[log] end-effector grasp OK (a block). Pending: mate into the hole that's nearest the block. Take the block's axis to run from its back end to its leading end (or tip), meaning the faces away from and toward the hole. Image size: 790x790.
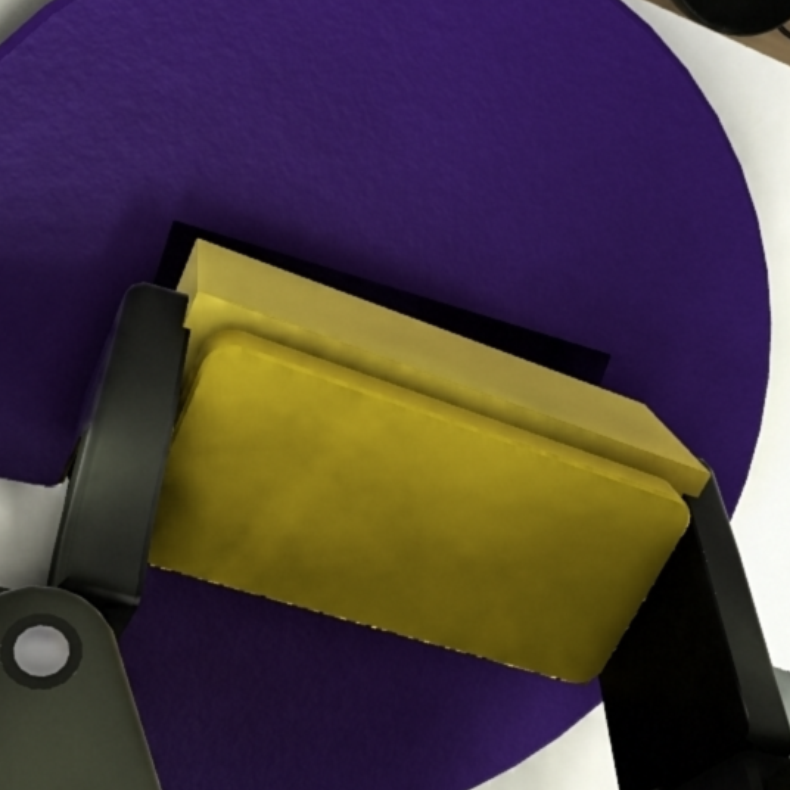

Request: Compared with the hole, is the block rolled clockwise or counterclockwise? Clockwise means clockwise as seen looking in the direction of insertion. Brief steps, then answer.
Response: Across its leading end, its midline runs from [150, 354] to [590, 502]
Matched to the hole, that would run from [146, 364] to [595, 493]
So it's rolled about 3° clockwise
So: Clockwise

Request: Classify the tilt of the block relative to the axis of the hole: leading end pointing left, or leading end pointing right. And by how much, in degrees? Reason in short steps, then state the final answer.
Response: Leading end at [384, 432]
20 mm back along its center line: [415, 513]
If it were straight, that would be at [441, 490]
The difference has a component of 25.2 px left
At about 8.4 px/mm, that's 25.2 / 8.4 = 3.0 mm
Its back end leans asin(3.0 / 20) = 9° that way, so its leading end points right
So: 9 degrees right

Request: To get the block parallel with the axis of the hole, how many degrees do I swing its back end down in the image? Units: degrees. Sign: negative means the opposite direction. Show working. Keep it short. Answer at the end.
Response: Leading end at [384, 432]
20 mm back along its center line: [415, 513]
If it were straight, that would be at [441, 490]
The difference has a component of 21.7 px down in the image
At about 8.34 px/mm, that's 21.7 / 8.34 = 2.6 mm
Its back end leans asin(2.6 / 20) = 7° that way, so its leading end points up in the image
So: -7
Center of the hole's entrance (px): [369, 412]
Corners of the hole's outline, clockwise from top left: [173, 219], [611, 354], [530, 571], [91, 478]
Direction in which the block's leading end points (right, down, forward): [-0.14, -0.34, 0.93]
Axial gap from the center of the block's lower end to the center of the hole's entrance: 7.4 mm
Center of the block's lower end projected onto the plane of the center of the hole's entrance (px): [366, 415]
